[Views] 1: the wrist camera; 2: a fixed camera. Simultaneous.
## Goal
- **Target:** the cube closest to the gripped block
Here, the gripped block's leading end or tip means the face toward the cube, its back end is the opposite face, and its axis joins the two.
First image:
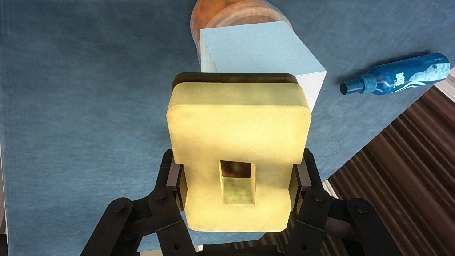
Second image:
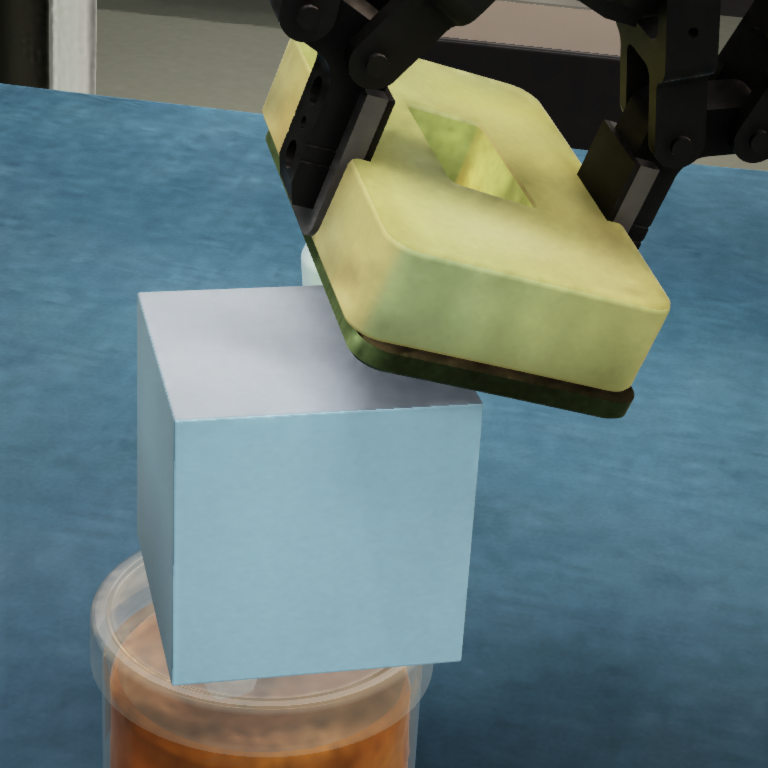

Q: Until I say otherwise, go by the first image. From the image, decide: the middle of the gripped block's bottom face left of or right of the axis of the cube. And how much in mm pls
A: 29.2 mm left
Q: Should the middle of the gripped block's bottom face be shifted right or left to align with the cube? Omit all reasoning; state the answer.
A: right
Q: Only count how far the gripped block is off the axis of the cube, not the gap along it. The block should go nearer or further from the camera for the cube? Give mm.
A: Further, 10.4 mm.
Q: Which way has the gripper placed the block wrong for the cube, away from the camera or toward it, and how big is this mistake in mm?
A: Toward the camera, 10.4 mm.
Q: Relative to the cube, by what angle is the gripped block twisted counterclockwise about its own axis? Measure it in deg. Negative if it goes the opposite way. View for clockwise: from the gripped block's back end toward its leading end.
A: 2
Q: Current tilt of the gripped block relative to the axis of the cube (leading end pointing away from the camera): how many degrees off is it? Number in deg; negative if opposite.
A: 14
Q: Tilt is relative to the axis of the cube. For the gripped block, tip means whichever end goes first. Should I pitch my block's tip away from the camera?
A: No.
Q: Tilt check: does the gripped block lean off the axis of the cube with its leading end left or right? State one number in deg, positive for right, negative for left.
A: 13
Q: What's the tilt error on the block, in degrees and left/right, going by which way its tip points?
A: 13° right
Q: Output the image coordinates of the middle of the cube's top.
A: (269, 117)
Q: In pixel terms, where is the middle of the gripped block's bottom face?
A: (234, 145)
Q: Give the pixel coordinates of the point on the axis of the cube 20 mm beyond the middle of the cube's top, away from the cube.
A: (280, 138)
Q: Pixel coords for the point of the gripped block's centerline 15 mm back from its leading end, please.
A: (235, 162)
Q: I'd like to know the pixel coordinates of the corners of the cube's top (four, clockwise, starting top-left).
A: (223, 86), (328, 70), (302, 140), (220, 156)
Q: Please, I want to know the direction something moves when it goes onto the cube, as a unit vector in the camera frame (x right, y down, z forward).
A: [-0.27, -0.72, 0.64]
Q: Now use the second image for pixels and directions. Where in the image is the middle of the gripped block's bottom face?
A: (433, 268)
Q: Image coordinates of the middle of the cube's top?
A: (302, 344)
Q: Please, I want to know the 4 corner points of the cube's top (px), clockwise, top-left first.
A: (135, 291), (411, 280), (486, 403), (173, 420)
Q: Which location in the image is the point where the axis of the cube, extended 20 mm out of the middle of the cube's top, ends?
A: (305, 266)
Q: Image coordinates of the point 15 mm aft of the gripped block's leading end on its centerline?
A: (457, 214)
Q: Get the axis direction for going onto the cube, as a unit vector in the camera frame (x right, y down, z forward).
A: [-0.06, 0.90, 0.44]
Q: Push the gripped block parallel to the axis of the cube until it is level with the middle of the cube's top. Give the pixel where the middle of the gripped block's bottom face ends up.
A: (428, 336)
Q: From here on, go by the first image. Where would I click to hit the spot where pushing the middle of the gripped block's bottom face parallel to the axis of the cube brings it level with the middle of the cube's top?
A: (227, 126)
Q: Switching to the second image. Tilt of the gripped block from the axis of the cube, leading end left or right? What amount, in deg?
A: 18 degrees left
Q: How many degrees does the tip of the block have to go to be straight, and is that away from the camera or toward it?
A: 4°, toward the camera
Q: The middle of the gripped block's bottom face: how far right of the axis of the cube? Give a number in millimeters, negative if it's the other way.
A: 29.8
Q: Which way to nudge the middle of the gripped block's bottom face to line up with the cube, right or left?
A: left
